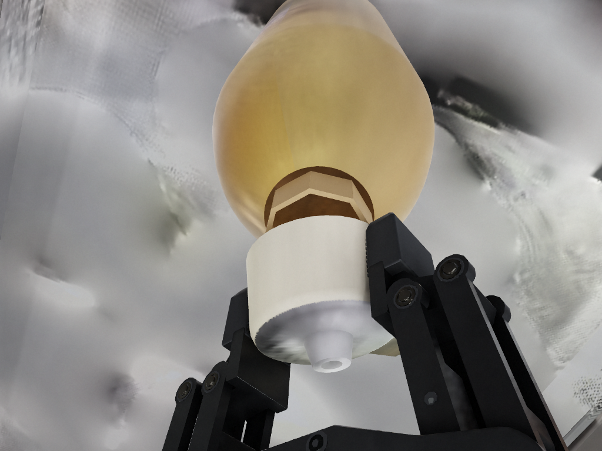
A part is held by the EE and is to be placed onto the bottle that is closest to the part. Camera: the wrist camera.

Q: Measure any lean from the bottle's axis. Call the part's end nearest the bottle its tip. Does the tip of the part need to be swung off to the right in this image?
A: Yes.

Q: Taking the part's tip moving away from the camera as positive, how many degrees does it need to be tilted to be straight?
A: 26°
